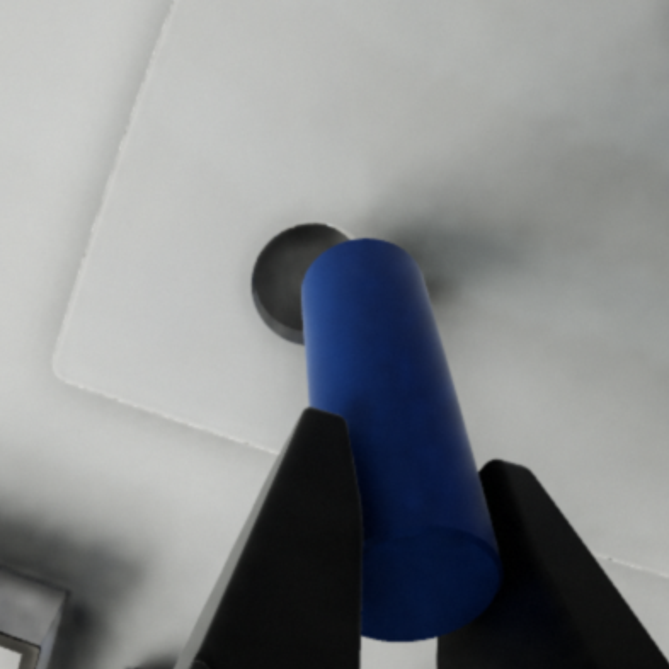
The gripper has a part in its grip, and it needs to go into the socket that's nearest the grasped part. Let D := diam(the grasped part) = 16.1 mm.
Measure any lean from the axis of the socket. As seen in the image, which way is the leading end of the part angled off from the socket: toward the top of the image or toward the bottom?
top
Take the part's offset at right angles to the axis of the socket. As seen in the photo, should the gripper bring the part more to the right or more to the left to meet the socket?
It should bring it more to the left.
